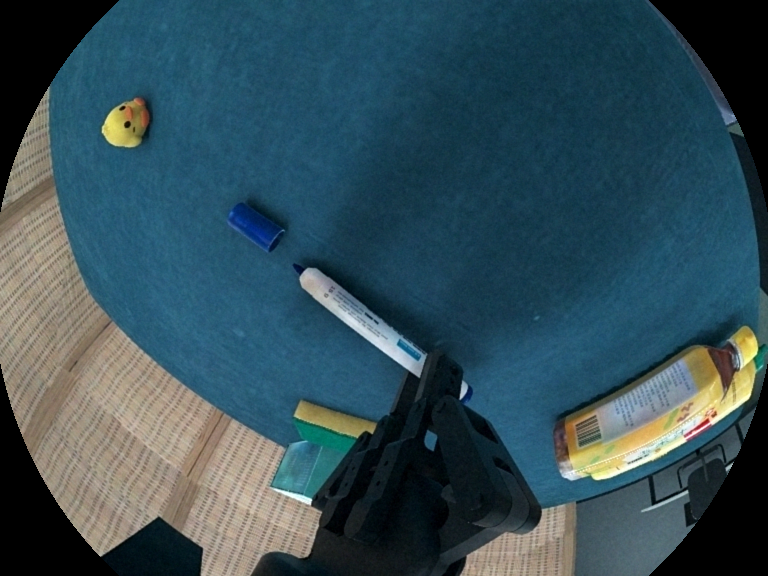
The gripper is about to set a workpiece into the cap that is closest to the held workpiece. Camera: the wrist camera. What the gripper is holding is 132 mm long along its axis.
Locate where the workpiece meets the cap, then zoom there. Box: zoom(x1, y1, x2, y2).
zoom(230, 200, 340, 310)
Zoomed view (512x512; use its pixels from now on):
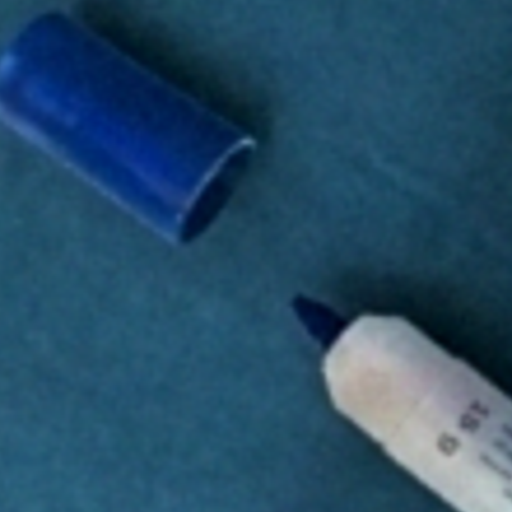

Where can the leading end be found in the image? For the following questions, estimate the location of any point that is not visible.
(294, 300)

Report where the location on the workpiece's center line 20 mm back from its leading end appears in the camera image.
(421, 404)

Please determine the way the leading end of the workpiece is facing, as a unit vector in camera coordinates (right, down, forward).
[-0.78, -0.62, -0.08]

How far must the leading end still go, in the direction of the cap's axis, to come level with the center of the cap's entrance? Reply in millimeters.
13.8 mm

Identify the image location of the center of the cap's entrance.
(216, 193)

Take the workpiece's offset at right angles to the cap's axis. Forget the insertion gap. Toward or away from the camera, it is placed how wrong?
Too far away from the camera

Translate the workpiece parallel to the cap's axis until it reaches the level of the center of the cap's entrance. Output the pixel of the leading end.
(203, 239)

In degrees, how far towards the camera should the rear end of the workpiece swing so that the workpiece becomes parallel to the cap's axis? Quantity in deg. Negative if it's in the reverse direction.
-5
